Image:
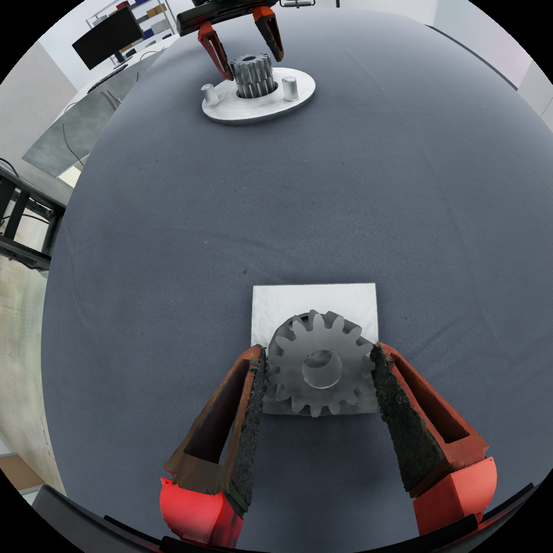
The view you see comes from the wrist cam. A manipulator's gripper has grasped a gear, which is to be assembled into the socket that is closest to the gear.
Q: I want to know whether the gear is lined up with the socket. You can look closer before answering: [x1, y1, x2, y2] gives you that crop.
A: [230, 270, 400, 440]
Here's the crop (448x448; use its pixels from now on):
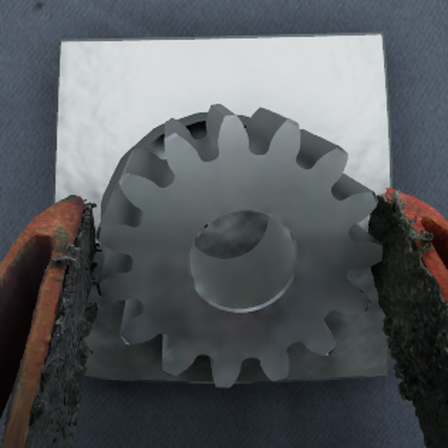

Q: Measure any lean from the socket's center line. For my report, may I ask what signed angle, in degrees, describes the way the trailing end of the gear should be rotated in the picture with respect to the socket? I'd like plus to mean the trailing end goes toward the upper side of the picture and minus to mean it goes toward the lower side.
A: +12°

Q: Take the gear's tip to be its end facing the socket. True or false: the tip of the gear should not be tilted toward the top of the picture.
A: True

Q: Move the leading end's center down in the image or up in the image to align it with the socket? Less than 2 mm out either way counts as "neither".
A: neither

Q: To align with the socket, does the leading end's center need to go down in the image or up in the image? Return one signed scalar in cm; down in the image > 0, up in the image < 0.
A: 0.11

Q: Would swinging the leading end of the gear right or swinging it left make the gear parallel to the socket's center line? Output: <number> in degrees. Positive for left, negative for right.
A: -4

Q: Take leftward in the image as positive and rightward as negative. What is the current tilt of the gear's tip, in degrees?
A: 4°

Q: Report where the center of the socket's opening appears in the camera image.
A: x=212, y=223

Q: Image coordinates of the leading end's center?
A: x=226, y=218

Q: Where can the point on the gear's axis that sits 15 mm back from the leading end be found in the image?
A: x=236, y=242

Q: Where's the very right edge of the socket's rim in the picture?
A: x=325, y=218

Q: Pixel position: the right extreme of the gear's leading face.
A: x=339, y=210

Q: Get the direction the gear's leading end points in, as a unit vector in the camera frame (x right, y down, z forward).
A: [0.07, 0.08, 0.99]

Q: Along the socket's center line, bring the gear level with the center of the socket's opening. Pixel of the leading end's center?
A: x=226, y=217
